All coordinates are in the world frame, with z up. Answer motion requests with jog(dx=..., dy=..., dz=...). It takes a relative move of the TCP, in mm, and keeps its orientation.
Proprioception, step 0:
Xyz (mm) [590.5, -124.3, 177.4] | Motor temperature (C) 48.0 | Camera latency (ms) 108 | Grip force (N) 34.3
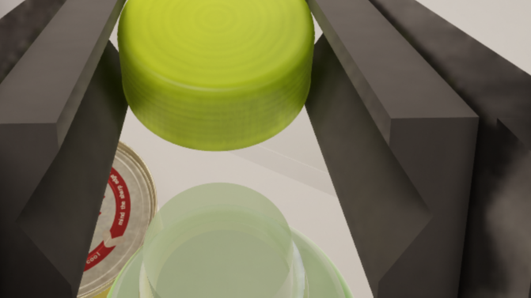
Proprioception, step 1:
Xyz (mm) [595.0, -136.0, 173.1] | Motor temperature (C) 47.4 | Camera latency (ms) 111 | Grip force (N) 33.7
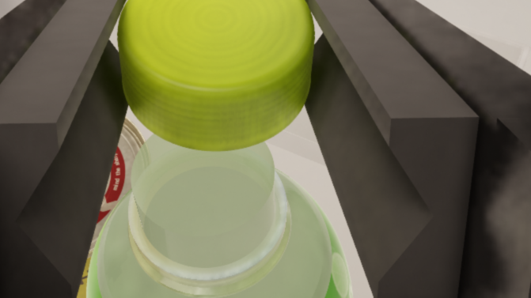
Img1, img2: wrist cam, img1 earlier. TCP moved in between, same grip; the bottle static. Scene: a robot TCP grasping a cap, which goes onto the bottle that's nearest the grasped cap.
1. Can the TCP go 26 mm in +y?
jog(dx=0.0, dy=26.0, dz=0.0)

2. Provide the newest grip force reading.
33.7 N

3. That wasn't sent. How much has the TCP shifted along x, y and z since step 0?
[4.5, -11.7, -4.3]
